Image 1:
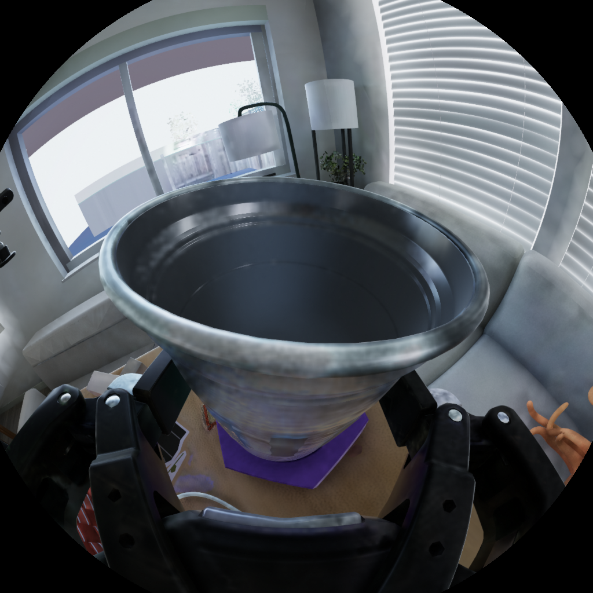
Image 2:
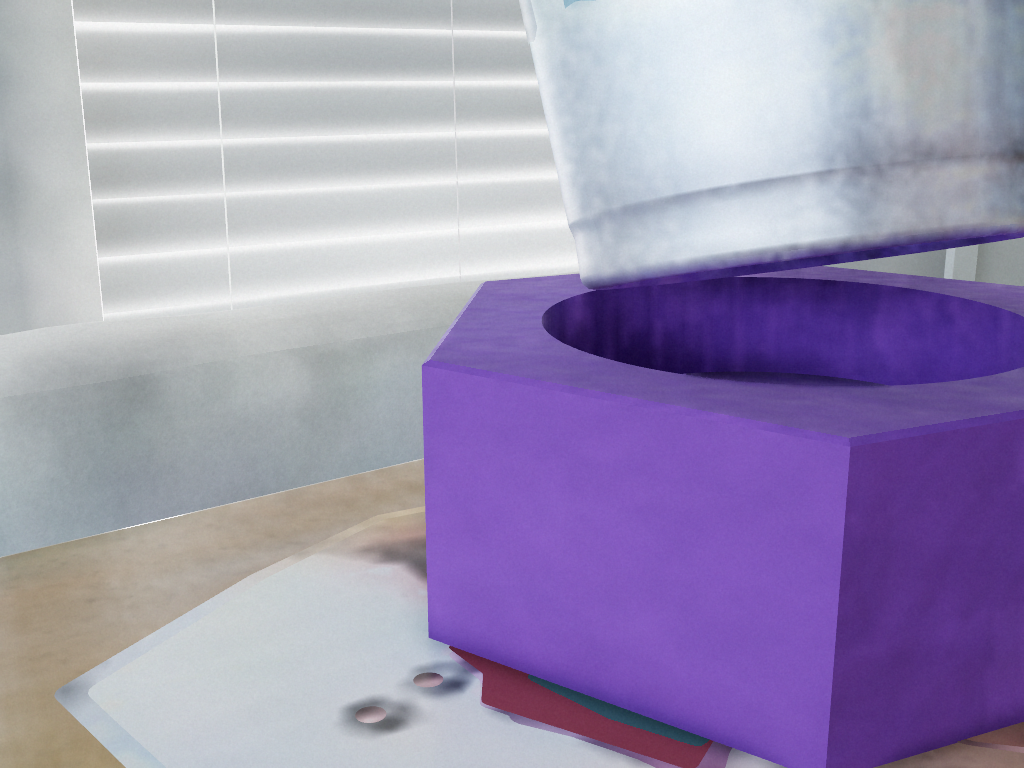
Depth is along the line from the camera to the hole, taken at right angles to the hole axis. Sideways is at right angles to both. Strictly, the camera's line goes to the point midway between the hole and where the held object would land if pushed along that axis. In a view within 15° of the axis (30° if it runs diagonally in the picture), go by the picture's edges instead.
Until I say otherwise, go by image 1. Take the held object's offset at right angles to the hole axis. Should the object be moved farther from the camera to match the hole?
Yes
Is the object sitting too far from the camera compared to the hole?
No
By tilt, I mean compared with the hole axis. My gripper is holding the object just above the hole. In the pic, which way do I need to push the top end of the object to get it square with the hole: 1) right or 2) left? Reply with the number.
2
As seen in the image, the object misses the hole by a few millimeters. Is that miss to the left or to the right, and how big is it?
To the left, 2.2 mm
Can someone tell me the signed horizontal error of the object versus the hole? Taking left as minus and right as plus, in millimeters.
-2.2 mm
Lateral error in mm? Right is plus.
-2.2 mm
